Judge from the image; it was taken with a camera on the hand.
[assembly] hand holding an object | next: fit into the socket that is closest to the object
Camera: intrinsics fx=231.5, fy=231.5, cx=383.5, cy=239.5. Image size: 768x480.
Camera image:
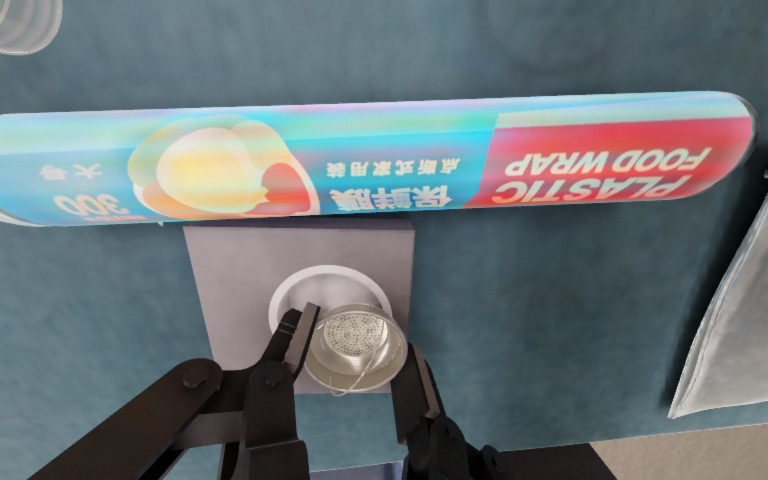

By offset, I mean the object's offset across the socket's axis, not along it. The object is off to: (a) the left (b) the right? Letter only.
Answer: b
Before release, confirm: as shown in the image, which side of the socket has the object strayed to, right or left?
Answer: Right
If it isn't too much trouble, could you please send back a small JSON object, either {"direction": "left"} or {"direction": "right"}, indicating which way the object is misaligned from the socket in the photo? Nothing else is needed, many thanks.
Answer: {"direction": "right"}
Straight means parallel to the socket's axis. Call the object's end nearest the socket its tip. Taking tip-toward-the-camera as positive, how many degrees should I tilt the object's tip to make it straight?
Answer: -2 degrees
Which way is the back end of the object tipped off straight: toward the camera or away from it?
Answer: The back end is tipped away from the camera.
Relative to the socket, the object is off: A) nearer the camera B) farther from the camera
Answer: B
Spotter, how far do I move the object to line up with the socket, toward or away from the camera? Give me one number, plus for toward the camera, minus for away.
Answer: +3.3 mm
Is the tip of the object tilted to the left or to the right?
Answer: The tip is tilted to the left.
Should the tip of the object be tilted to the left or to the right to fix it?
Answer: The tip should be tilted to the right.
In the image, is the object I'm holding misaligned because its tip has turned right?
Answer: No
